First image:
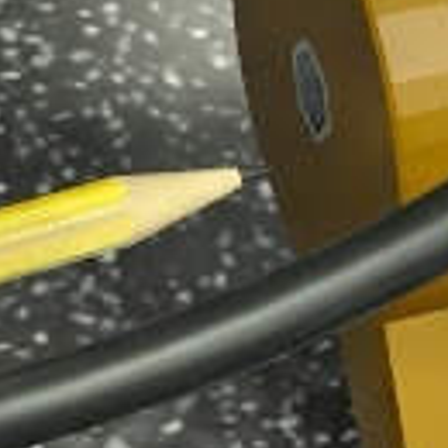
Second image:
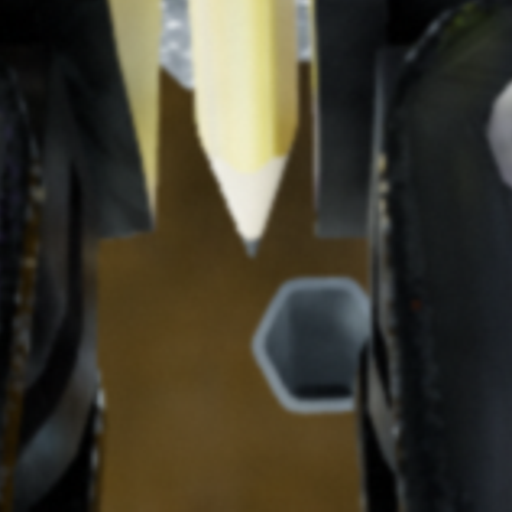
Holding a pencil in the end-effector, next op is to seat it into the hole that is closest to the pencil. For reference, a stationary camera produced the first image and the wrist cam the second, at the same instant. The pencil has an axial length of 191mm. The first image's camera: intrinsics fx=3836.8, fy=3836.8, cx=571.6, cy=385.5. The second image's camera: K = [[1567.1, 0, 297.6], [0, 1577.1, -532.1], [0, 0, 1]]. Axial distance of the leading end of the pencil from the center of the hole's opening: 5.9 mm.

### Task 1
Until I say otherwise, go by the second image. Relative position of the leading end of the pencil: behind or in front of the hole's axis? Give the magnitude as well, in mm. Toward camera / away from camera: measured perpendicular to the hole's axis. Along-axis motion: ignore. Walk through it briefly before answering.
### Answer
The second image: leading end at [252, 254], hole at [321, 342]
The first image: leading end at [271, 168], hole at [311, 91]
Let g be the gap along the axis, d the offset away from the second image's camera, and s the offset to the right in the second image
s ≈ -5.1 mm
In the second image it looks 6.2 mm out along the axis: 0.4 g + 0.92 d + 0.04 s = 6.2
In the first image it looks 5.6 mm out along the axis: 0.96 g + 0.21 d + 0.19 s = 5.6
Solving: g = 5.9 mm, d = 4.4 mm
Answer: 4.4 mm behind
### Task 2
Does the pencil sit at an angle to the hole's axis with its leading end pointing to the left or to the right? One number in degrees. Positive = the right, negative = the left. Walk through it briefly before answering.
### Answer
Leading end at [252, 254]
20 mm back along its center line: [246, 89]
If it were straight, that would be at [243, 116]
The difference has a component of 3.7 px to the right
At about 13.89 px/mm, that's 3.7 / 13.89 = 0.3 mm
Its back end leans asin(0.3 / 20) = 1° that way, so its leading end points to the left
Answer: -1
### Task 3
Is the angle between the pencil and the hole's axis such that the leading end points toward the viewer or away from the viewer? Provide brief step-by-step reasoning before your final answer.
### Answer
If it were straight, the pencil would be seen about 26° from end-on
It's seen about 32° from end-on
Its back end leans 32 - 26 = 6° away from the viewer, so its leading end points toward the viewer
Answer: toward
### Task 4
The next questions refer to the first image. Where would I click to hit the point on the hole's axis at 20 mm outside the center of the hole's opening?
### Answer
[123, 131]
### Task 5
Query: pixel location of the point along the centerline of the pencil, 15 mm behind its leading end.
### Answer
[130, 208]
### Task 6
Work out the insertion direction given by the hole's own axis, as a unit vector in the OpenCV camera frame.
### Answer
[0.92, -0.23, 0.33]
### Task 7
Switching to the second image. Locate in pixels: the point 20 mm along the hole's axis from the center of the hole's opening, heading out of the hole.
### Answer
[319, 215]
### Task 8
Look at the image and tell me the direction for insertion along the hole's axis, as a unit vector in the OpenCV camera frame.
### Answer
[0.02, 0.79, 0.61]
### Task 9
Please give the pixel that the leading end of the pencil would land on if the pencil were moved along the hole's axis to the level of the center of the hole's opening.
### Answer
[255, 289]
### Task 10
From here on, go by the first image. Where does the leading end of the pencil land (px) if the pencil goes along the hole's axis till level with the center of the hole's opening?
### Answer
[325, 156]
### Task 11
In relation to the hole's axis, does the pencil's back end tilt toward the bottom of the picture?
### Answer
yes
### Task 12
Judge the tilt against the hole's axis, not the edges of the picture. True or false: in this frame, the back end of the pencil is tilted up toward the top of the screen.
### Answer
False
